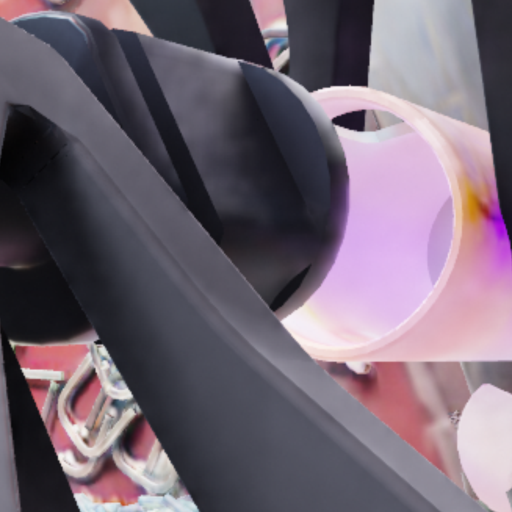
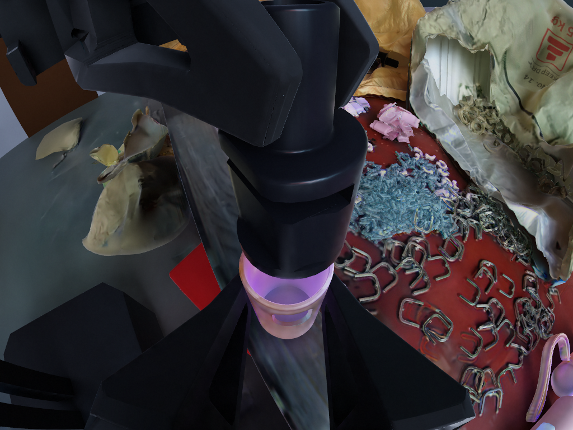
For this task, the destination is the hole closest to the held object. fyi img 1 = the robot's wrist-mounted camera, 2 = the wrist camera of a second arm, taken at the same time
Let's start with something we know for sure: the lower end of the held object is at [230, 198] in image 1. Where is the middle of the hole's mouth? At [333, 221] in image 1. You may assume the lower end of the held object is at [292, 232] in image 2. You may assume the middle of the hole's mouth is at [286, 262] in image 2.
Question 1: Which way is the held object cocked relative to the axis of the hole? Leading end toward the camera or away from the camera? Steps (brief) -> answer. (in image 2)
If it were straight, the held object would be seen about 32° from end-on
It's seen about 35° from end-on
Its rear end leans 35 - 32 = 3° away from the camera, so its leading end points toward the camera
Answer: Toward

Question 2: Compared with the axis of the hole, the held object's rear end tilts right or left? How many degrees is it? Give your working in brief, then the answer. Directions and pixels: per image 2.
Leading end at [292, 232]
50 mm back along its center line: [286, 20]
If it were straight, that would be at [295, 22]
The difference has a component of 9.5 px left
At about 7.51 px/mm, that's 9.5 / 7.51 = 1.3 mm
Its rear end leans asin(1.3 / 50) = 1° that way, so its leading end points right
Answer: Left, 1°
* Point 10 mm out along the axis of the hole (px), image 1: [288, 213]
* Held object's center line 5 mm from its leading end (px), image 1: [204, 195]
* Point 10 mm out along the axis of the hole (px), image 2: [286, 248]
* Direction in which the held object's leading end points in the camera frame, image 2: [0.03, 0.63, 0.78]
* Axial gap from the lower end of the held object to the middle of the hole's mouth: 19.1 mm
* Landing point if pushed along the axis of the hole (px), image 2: [291, 264]
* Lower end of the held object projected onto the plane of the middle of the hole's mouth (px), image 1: [321, 215]

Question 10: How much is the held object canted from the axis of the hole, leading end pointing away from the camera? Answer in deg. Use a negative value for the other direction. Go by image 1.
+2
